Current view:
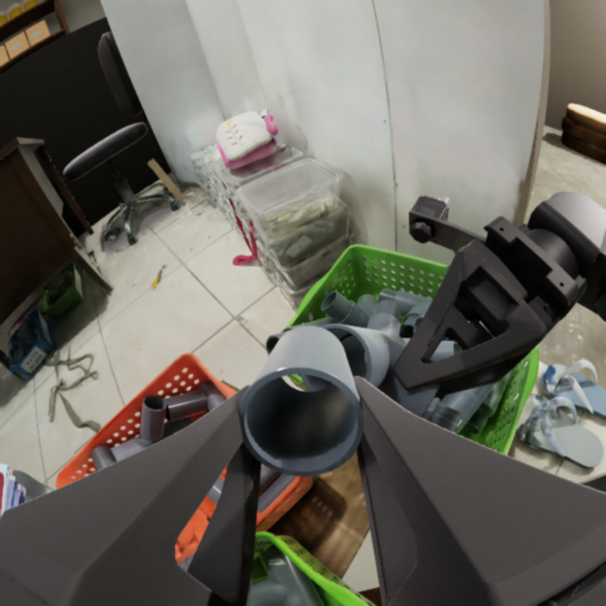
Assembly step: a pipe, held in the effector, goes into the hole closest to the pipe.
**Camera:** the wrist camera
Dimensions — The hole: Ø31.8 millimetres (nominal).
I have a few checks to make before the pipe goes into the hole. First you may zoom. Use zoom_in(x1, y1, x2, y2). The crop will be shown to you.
zoom_in(90, 150, 420, 480)
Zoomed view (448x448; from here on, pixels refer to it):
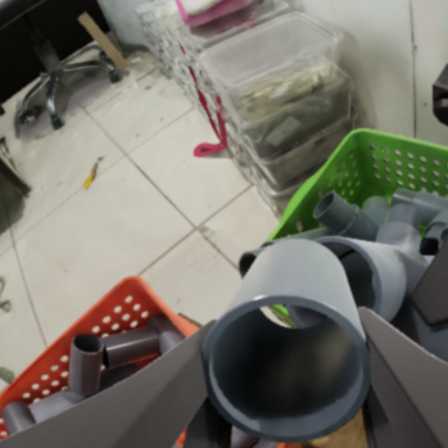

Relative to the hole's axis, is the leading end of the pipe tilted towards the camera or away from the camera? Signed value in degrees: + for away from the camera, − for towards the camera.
25

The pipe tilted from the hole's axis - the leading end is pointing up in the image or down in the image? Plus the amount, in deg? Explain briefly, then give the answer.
Leading end at (297, 287)
50 mm back along its center line: (287, 360)
If it were straight, that would be at (178, 295)
The difference has a component of 71.7 px down in the image
At about 5.06 px/mm, that's 71.7 / 5.06 = 14.2 mm
Its rear end leans asin(14.2 / 50) = 16° that way, so its leading end points up in the image
Answer: 16° up

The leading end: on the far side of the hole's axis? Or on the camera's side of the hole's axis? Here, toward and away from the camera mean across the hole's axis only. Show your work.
Leading end at (297, 287), hole at (330, 291)
Gap along the axis ≈ 18.1 mm
Pushed straight in, it lands at (322, 285)
Its miss has a component of 6.9 px away from the camera
Scale that way ≈ 2.64 px/mm
Offset = 6.9 / 2.64 = 2.6 mm
Answer: far side
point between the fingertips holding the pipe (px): (291, 337)
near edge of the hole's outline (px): (375, 285)
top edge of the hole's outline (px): (324, 243)
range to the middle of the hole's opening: 14.0 cm
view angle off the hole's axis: 25°
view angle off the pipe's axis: 16°
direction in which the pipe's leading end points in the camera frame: [0.06, -0.09, 0.99]
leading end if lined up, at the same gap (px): (305, 294)
